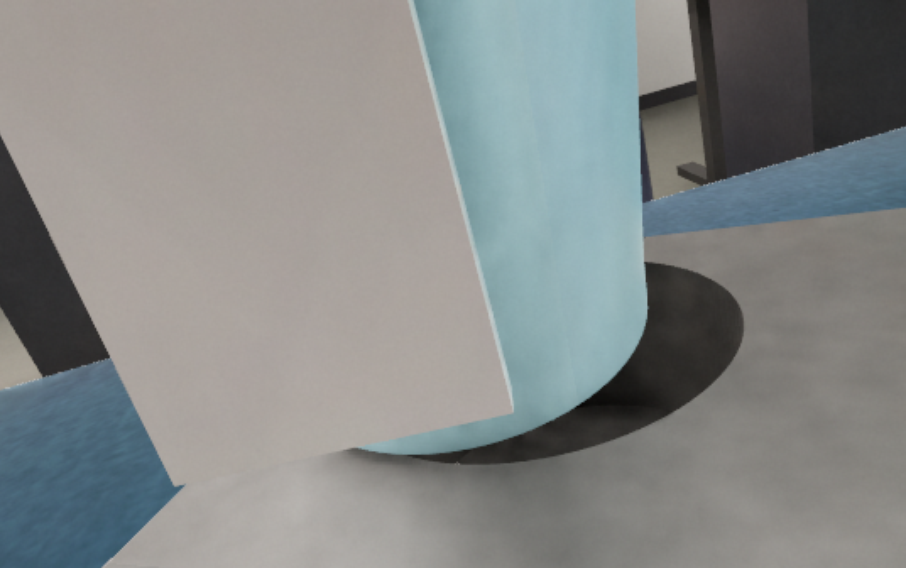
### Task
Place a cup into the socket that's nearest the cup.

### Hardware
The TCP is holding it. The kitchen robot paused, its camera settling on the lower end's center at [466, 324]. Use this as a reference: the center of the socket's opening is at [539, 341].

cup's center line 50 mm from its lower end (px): [383, 48]
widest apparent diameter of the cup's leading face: 366 px
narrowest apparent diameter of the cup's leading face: 202 px
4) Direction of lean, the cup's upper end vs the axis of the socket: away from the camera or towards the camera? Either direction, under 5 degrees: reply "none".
towards
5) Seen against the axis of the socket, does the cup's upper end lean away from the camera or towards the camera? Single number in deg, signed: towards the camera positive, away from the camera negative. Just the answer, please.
8.9
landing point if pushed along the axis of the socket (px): [476, 358]
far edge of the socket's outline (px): [515, 275]
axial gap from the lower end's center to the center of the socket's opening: 7.3 mm
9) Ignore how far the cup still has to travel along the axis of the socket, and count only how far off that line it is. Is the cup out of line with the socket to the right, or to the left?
left
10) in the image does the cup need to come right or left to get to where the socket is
right
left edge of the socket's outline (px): [351, 391]
